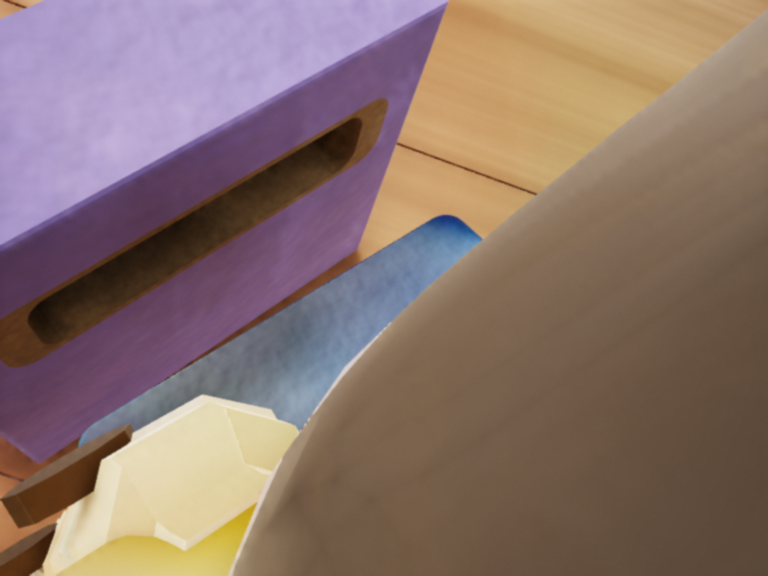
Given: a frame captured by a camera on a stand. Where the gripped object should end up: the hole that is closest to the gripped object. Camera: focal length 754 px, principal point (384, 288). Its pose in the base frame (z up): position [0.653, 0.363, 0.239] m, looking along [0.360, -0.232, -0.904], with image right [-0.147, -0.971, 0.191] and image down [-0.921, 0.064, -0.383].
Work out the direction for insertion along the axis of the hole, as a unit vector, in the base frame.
[0.85, 0.52, 0.00]
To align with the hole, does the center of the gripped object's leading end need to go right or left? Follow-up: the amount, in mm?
right, 1.8 mm
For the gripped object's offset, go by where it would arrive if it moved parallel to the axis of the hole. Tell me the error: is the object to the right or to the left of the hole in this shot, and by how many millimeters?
To the left, 1.8 millimeters
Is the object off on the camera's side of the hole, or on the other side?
the camera's side
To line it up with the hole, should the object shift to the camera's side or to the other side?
the other side
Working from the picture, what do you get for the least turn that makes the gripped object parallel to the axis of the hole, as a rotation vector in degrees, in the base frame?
[8, -13, 3]
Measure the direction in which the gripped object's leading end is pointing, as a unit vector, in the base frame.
[0.85, 0.46, -0.26]
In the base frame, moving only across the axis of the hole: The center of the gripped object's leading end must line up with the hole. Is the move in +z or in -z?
-z
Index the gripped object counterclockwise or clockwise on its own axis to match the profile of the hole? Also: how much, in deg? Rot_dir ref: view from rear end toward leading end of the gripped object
counterclockwise, 1 degree
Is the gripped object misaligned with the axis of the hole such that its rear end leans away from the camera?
no
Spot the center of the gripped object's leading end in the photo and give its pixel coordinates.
(281, 327)
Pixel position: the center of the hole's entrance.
(212, 226)
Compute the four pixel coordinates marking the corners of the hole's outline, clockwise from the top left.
(20, 313), (366, 110), (351, 163), (47, 351)
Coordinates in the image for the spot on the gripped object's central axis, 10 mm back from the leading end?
(313, 365)
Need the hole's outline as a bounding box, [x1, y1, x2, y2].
[20, 110, 366, 351]
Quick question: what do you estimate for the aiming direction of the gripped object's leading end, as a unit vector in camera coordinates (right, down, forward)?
[-0.62, -0.65, 0.43]
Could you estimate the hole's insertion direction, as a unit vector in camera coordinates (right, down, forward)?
[-0.63, -0.75, 0.19]
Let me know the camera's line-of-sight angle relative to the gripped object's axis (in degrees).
62 degrees
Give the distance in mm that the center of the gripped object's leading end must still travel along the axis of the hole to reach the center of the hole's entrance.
34.1 mm
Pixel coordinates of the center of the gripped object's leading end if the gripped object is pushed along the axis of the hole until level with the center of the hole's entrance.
(172, 190)
